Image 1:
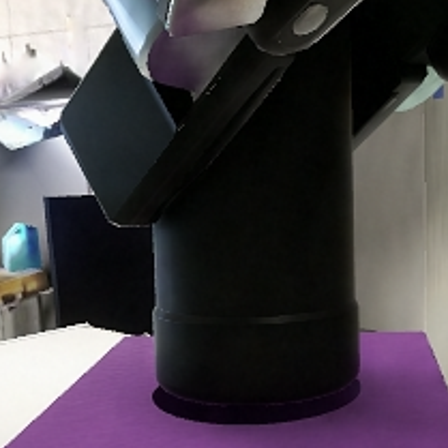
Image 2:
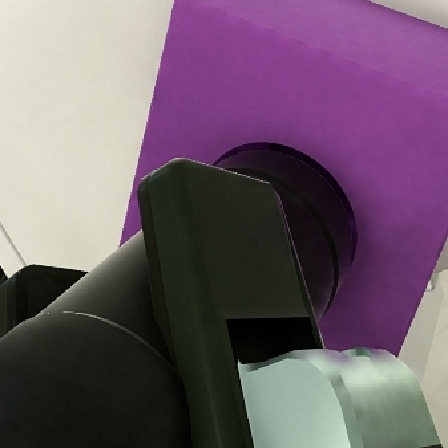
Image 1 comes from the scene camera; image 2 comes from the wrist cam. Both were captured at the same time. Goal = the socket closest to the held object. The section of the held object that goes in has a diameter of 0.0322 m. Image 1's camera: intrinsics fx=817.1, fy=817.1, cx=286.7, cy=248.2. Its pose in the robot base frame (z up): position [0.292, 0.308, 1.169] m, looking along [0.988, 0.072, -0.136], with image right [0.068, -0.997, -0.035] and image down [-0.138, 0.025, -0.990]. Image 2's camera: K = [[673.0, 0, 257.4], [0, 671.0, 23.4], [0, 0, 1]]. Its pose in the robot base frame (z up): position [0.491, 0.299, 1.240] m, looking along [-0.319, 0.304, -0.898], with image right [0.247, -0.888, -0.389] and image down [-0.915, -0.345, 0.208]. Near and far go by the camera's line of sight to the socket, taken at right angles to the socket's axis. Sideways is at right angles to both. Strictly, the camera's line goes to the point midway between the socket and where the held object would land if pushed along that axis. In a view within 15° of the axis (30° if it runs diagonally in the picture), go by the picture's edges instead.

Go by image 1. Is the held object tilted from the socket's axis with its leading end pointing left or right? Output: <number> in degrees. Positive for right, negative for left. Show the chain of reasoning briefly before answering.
Leading end at x=258, y=382
30 mm back along its center line: x=252, y=190
If it were straight, that would be at x=250, y=191
The difference has a component of 2.1 px right
At about 6.54 px/mm, that's 2.1 / 6.54 = 0.3 mm
Its back end leans asin(0.3 / 30) = 1° that way, so its leading end points left
So: -1
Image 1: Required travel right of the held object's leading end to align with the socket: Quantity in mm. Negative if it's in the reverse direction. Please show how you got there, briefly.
Leading end at x=258, y=382, socket at x=257, y=388
Gap along the axis ≈ 1.0 mm
Pushed straight in, it lands at x=258, y=388
Its miss has a component of 1.6 px right
Scale that way ≈ 6.37 px/mm
Offset = 1.6 / 6.37 = 0.3 mm
So: -0.3
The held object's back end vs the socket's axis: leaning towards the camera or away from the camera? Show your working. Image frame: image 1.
If it were straight, the held object would be seen about 73° from end-on
It's seen about 76° from end-on
Its back end leans 76 - 73 = 3° away from the camera, so its leading end points towards the camera
So: Away
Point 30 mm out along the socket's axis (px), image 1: x=249, y=197
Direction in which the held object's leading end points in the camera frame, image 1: [0.03, 1.00, 0.08]
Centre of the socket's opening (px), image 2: x=274, y=222
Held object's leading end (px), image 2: x=273, y=226
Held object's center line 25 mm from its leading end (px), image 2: x=217, y=295
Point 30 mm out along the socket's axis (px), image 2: x=202, y=316
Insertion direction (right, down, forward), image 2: [0.39, -0.21, 0.90]
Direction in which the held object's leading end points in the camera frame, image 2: [0.37, -0.15, 0.92]
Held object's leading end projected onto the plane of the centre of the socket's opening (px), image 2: x=275, y=224
